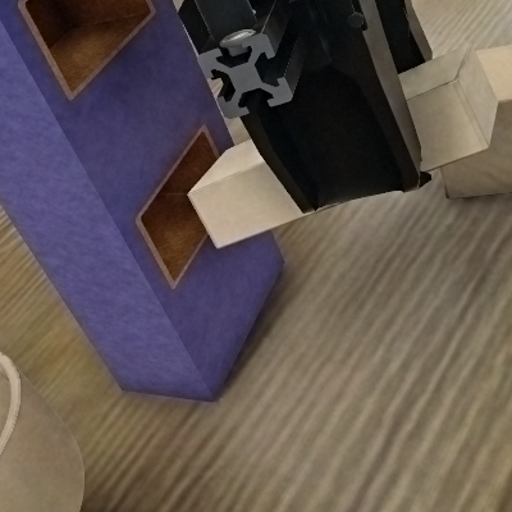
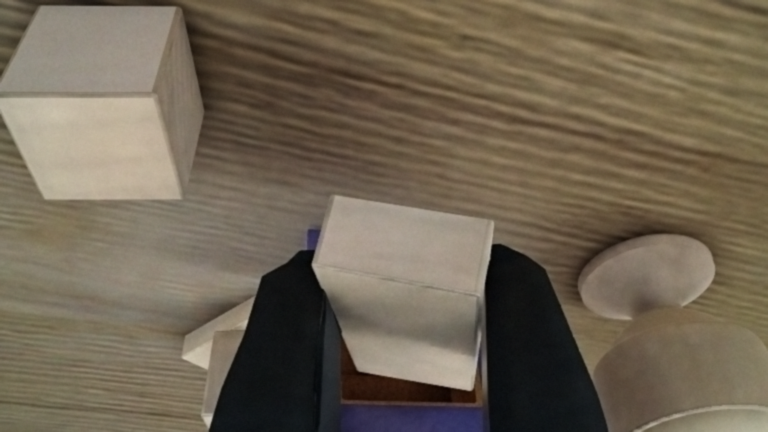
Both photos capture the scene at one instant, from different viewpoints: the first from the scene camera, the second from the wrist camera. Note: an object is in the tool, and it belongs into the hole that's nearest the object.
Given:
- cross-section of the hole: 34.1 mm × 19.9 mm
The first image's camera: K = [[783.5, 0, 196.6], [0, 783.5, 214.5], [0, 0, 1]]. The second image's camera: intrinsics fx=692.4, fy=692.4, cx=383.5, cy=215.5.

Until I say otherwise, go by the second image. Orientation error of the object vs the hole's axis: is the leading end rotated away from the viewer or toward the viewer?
away
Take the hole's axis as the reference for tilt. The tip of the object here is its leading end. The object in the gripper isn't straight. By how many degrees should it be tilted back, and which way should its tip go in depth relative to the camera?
16.0°, tip toward the camera
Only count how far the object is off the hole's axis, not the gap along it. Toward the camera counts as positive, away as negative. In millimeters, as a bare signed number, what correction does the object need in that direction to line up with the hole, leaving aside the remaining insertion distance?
-1.8
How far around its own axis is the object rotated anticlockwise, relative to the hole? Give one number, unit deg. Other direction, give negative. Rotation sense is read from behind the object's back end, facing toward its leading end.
-13.6
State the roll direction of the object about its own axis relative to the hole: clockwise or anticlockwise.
clockwise
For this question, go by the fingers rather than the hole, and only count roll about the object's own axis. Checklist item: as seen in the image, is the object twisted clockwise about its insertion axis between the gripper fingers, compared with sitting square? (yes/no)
Yes
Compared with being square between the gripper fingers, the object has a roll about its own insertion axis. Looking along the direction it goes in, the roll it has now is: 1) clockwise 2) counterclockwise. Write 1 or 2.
1
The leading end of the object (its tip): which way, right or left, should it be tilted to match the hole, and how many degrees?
Left, 8.0°
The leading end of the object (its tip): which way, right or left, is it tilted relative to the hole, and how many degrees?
Right, 8.0°
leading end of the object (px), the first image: [221, 197]
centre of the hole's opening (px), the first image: [189, 203]
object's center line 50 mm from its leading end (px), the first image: [428, 112]
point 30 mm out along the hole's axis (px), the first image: [303, 199]
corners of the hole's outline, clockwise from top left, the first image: [203, 128], [231, 191], [174, 283], [139, 218]
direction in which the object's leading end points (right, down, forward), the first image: [-0.80, 0.32, 0.50]
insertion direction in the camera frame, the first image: [-0.83, 0.02, 0.56]
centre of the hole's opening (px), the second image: [407, 365]
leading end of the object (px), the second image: [418, 353]
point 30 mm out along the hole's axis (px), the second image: [428, 299]
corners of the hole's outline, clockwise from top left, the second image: [340, 329], [467, 334], [477, 403], [340, 399]
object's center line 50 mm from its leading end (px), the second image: [406, 267]
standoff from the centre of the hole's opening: 10.2 mm
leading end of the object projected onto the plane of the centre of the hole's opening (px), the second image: [411, 373]
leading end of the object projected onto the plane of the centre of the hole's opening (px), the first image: [184, 199]
